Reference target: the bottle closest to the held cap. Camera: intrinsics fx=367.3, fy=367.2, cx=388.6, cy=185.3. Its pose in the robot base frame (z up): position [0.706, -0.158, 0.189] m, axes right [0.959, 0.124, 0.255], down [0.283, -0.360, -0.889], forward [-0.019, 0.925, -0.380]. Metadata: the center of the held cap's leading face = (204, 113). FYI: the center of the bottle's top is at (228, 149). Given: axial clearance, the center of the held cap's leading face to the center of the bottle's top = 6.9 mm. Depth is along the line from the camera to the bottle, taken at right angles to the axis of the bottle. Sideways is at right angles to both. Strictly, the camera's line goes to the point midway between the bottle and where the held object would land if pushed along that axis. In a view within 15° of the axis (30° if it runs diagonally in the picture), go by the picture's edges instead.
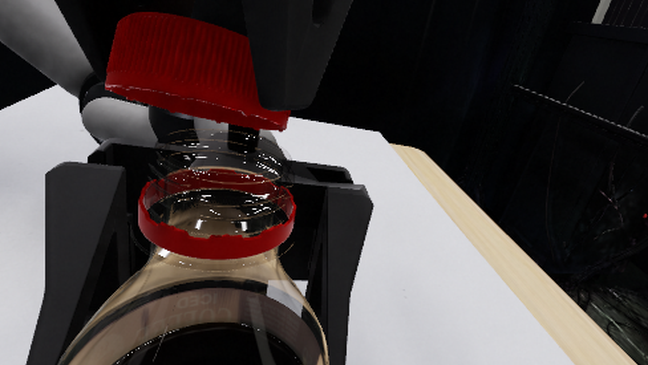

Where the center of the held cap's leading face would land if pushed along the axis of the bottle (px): (202, 148)
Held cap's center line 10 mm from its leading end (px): (214, 61)
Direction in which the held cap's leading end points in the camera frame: [-0.18, 0.98, -0.01]
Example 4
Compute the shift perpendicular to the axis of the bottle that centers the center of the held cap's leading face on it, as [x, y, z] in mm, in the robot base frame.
[3.8, 2.9, 0.0]
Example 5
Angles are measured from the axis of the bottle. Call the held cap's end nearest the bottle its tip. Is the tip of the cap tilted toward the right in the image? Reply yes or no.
no
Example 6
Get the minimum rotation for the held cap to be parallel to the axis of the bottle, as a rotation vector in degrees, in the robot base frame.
[23, 6, 0]
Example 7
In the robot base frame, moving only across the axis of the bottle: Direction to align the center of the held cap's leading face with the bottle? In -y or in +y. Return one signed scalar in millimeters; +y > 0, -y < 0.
2.9
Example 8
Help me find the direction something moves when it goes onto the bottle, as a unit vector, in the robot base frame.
[0.00, 0.00, -1.00]
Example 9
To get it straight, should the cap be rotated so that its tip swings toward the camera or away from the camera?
Away from the camera
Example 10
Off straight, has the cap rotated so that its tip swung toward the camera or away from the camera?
Toward the camera
